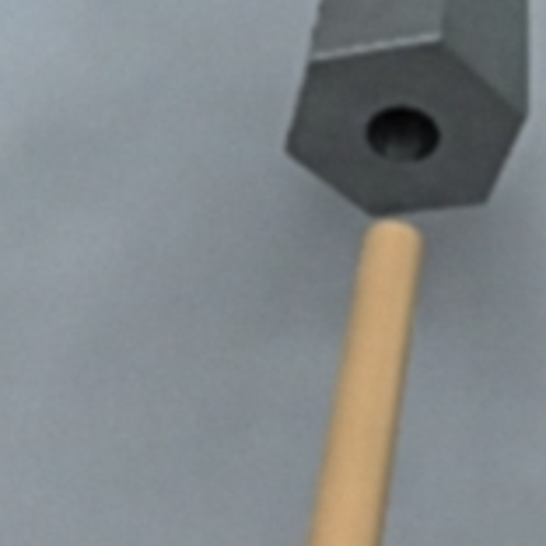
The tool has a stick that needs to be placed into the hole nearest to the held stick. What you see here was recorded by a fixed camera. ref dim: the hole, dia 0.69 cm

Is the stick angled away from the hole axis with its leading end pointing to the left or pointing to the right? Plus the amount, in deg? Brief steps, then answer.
Leading end at (394, 240)
20 mm back along its center line: (359, 450)
If it were straight, that would be at (369, 452)
The difference has a component of 10.0 px to the left
At about 14.73 px/mm, that's 10.0 / 14.73 = 0.7 mm
Its rear end leans asin(0.7 / 20) = 2° that way, so its leading end points to the right
So: Right, 2°
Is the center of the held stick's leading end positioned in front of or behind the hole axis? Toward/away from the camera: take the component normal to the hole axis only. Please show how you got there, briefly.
Leading end at (394, 240), hole at (402, 135)
Gap along the axis ≈ 16.5 mm
Pushed straight in, it lands at (410, 109)
Its miss has a component of 26.2 px toward the viewer
Scale that way ≈ 8.39 px/mm
Offset = 26.2 / 8.39 = 3.1 mm
So: In front
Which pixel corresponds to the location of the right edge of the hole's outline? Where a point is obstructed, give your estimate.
(440, 139)
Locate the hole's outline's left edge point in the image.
(365, 130)
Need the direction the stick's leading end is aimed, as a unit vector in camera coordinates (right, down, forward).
[0.11, -0.84, 0.52]
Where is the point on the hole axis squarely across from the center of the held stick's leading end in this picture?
(386, 265)
